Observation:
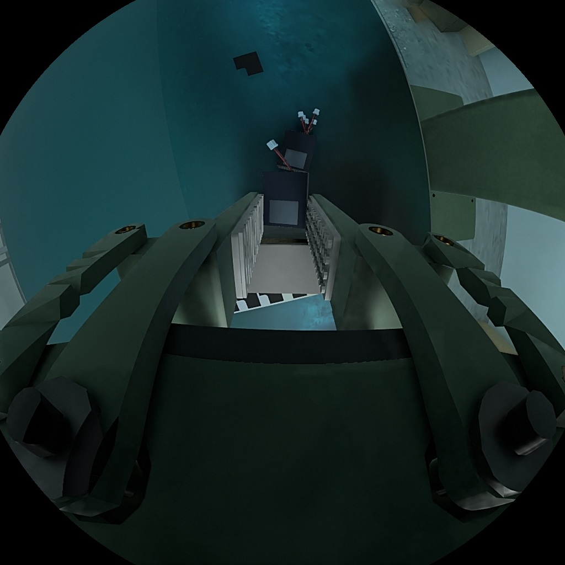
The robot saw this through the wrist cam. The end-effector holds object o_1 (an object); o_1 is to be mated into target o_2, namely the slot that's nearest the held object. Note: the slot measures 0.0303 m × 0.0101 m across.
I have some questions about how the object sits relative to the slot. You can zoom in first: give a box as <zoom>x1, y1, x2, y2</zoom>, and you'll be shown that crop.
<zoom>180, 100, 370, 290</zoom>
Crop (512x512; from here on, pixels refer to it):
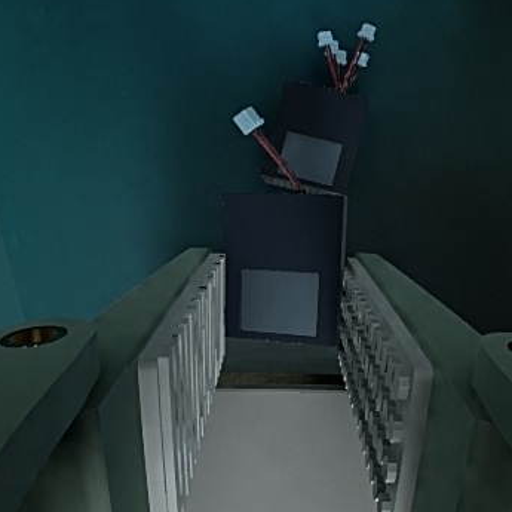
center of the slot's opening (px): (281, 378)
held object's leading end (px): (280, 339)
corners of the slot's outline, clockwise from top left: (217, 372), (346, 374), (350, 385), (212, 383)
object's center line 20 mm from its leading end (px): (283, 244)
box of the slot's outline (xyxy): [212, 372, 350, 385]
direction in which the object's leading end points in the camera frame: [-0.03, 0.90, 0.44]
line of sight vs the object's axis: 79 degrees
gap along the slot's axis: 10 mm
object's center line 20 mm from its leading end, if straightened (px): (281, 244)
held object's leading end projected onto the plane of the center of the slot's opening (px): (279, 386)
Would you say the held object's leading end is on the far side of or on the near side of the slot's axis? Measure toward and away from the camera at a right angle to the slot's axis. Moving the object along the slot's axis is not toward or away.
near side
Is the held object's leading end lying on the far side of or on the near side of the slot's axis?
near side
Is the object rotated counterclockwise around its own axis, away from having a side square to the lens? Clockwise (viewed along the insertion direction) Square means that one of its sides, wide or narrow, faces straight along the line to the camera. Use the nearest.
no
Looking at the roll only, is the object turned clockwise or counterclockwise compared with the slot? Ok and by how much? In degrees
16 degrees clockwise
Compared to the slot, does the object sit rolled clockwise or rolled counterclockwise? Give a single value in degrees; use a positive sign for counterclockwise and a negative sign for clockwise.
-16
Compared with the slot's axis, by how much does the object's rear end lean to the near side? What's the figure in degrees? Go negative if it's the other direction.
2
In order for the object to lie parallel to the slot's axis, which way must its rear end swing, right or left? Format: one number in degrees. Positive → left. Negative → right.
1
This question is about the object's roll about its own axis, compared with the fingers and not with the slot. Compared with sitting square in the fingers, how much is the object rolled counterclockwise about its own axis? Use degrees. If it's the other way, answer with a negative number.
-16
